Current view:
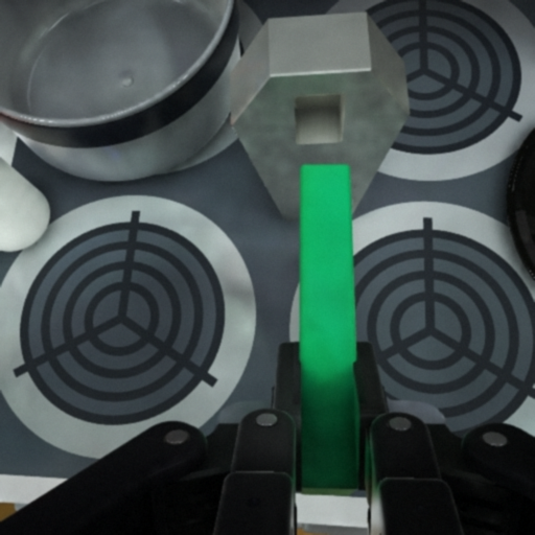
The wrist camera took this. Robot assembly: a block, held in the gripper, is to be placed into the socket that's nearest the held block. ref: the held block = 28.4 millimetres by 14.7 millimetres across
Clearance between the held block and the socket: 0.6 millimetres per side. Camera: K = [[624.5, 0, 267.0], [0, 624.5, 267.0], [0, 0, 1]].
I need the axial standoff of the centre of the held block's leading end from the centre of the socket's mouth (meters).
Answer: 0.0239
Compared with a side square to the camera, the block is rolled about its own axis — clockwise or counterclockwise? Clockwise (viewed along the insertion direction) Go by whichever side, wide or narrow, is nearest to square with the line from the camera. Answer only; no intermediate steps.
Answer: Clockwise
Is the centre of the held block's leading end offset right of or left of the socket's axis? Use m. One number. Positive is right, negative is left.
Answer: 0.0000
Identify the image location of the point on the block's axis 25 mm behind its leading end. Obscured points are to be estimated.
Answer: [324, 260]
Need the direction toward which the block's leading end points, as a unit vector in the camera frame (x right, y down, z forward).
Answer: [0.02, -0.92, 0.39]
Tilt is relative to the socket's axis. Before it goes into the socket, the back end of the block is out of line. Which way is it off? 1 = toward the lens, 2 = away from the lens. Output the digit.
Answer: 1
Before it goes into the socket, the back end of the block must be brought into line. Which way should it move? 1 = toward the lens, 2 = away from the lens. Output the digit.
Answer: 2
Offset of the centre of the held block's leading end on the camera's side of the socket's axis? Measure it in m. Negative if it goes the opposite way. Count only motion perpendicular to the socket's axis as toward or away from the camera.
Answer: -0.0002
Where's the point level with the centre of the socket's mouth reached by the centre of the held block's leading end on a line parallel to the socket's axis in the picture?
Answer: [319, 120]
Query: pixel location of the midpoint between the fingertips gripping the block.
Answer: [327, 375]
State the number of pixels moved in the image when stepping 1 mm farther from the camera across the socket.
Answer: 1.7
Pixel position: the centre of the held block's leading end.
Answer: [323, 187]
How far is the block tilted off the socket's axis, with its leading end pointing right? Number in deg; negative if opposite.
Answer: 2
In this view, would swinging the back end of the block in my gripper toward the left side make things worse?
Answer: Yes
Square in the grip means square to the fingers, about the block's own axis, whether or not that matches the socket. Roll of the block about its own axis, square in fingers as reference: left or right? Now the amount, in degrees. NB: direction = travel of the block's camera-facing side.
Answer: 2° right
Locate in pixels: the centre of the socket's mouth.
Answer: [319, 120]
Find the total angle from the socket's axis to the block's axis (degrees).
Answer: 5
